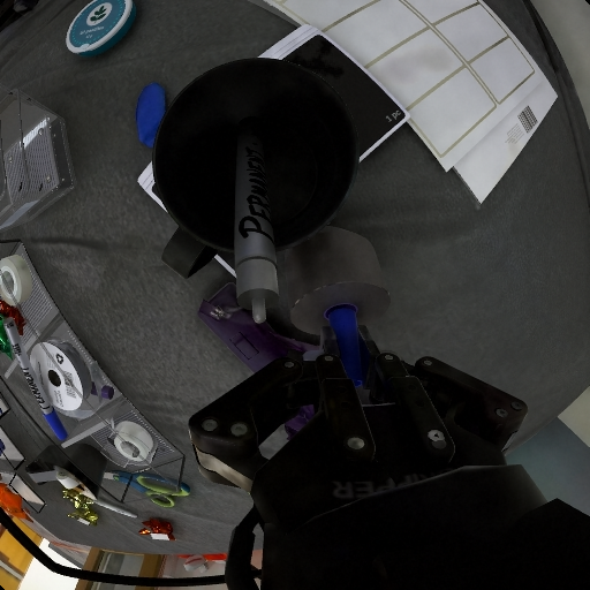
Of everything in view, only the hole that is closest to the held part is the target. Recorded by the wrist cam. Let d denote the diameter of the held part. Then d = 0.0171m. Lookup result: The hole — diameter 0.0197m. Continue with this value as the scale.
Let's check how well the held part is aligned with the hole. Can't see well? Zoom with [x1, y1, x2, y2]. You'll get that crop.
[270, 290, 390, 410]
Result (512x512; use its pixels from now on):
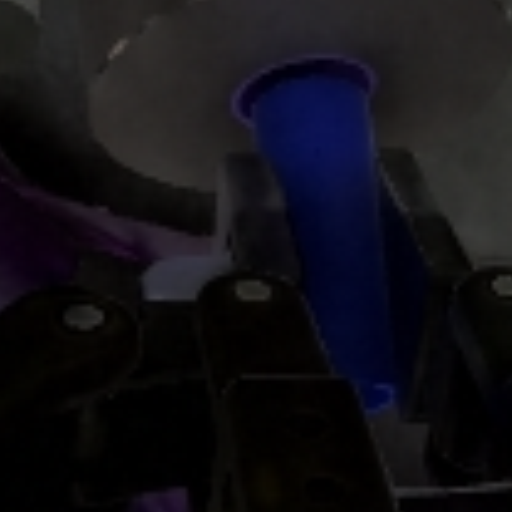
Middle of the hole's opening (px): (304, 95)
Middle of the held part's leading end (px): (309, 107)
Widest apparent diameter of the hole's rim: 133 px
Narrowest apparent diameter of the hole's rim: 65 px
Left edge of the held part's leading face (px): (252, 115)
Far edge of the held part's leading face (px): (315, 137)
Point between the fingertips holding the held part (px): (312, 214)
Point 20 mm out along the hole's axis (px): (328, 218)
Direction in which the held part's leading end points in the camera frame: [-0.01, -0.80, 0.60]
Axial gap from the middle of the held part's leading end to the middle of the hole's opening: 2.3 mm
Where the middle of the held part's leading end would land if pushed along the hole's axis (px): (307, 94)
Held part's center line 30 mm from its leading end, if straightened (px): (346, 299)
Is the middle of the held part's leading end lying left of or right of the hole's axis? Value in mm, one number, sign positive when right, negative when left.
0.4
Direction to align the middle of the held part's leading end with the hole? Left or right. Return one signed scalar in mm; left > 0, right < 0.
0.4
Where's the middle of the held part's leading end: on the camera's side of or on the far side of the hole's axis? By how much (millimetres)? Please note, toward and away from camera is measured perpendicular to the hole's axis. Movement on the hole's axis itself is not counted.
Camera's side, 0.1 mm
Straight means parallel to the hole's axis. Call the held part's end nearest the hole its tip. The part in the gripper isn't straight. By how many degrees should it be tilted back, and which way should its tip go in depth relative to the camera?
4°, tip toward the camera
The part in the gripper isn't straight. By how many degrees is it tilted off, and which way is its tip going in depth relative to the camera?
4°, tip away from the camera
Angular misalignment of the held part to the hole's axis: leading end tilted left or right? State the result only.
Right
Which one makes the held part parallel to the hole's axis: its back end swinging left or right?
Right
